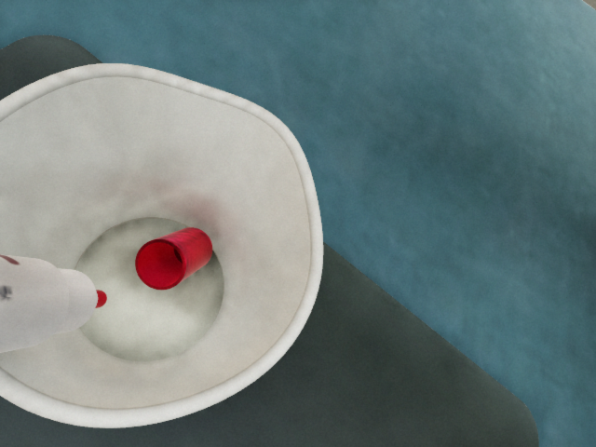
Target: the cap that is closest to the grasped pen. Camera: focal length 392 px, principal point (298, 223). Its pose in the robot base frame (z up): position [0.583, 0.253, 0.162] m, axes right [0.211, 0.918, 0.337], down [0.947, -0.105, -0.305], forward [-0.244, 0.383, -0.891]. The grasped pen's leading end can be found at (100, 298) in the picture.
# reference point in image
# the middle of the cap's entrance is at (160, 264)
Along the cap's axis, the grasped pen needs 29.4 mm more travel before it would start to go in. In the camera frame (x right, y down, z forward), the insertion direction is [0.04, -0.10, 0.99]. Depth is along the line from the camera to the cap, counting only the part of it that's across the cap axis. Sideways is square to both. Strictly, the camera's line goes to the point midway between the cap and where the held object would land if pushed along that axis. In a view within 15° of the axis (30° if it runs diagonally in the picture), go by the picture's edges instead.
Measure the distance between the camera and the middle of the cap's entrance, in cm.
12.5 cm
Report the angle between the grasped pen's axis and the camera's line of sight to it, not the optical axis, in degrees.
27.4°
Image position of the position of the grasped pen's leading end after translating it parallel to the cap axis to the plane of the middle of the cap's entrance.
(154, 270)
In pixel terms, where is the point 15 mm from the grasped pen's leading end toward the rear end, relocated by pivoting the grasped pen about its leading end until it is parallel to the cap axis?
(57, 321)
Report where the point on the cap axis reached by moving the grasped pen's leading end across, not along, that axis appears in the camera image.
(108, 291)
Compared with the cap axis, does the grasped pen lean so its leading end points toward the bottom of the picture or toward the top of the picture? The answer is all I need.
down
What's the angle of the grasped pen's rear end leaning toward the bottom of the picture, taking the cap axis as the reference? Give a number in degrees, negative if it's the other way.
-12.9
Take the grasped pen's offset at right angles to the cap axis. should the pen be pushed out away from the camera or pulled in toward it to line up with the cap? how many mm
pulled in toward the camera, 2.5 mm
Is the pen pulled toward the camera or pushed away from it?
pushed
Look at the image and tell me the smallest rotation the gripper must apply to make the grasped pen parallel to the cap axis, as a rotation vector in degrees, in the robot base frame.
[5, 14, 5]
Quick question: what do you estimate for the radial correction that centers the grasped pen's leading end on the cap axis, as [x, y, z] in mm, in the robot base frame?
[-1.1, 1.8, 1.4]
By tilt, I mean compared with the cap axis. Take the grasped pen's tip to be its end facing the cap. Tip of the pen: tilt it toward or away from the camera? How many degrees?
Toward, 8.5°
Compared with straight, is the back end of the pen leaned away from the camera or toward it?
Toward the camera
